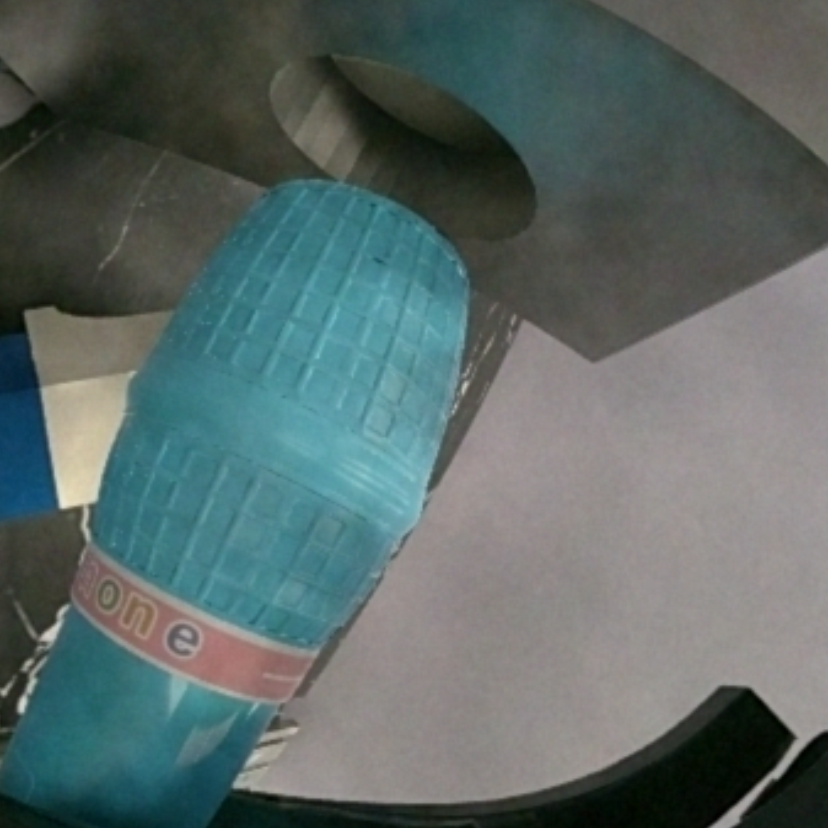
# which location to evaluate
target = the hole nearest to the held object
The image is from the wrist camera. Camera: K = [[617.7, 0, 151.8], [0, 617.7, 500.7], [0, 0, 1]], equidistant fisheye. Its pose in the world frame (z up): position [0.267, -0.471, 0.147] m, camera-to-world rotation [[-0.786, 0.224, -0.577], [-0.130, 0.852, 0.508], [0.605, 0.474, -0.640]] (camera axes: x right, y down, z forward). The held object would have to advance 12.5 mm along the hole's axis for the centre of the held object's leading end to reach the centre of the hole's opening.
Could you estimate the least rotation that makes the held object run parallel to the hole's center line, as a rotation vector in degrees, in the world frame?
[-7, 4, 4]
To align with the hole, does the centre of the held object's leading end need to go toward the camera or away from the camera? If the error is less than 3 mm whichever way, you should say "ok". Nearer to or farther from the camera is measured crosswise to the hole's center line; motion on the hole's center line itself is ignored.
toward
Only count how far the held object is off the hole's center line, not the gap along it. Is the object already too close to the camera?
No
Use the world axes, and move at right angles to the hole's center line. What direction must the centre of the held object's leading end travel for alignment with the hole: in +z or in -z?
+z
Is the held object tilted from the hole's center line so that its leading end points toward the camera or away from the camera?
away
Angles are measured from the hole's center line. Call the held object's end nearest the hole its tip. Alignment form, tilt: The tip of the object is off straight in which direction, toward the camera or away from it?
The tip is off straight by 8° away from the camera.
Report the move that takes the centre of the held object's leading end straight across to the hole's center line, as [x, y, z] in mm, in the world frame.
[6.8, -3.5, 3.7]
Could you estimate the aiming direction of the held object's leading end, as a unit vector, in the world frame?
[-0.51, -0.85, -0.14]
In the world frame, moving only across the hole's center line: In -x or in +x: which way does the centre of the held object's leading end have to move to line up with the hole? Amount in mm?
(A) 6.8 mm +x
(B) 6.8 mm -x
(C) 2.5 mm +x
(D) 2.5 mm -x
A
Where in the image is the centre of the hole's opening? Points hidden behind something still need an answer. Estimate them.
[400, 155]
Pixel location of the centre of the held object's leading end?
[365, 241]
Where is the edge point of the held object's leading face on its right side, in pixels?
[462, 290]
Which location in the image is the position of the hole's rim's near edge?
[435, 84]
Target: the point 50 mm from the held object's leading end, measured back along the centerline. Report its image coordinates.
[234, 533]
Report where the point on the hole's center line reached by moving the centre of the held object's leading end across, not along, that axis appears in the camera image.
[366, 220]
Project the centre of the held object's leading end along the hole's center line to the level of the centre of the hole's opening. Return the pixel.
[397, 180]
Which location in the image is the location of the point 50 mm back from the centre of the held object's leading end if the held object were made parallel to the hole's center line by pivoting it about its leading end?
[213, 517]
